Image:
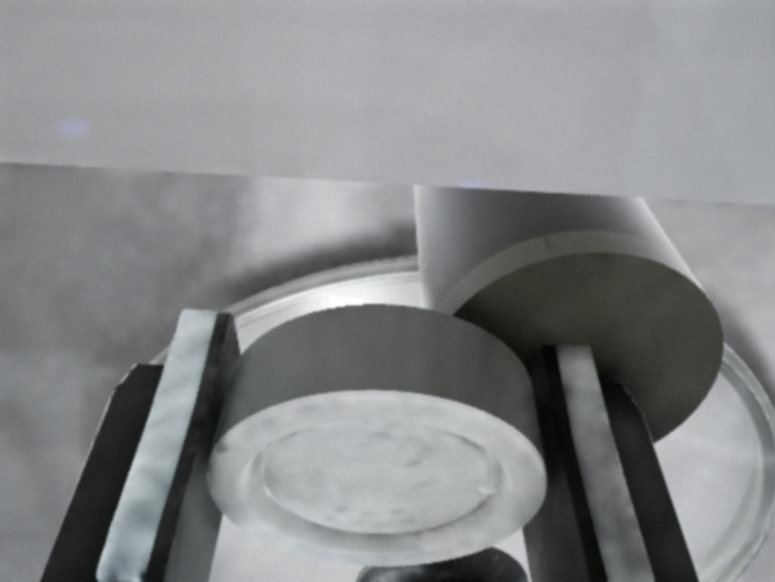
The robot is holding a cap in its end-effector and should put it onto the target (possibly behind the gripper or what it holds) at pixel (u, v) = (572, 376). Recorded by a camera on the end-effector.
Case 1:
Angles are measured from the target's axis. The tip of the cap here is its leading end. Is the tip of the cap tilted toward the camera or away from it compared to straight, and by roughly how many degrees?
Toward the camera, 9°
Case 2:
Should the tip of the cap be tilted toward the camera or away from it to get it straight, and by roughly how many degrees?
Away from the camera, 9°
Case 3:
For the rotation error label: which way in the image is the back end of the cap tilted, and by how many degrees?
Left, 3°
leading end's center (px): (380, 408)
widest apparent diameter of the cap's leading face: 305 px
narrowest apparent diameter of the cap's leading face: 179 px
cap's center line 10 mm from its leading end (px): (378, 475)
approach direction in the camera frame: [-0.01, -0.58, 0.81]
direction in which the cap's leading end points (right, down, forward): [0.01, -0.70, 0.71]
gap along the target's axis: 4.1 mm
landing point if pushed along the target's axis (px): (380, 387)
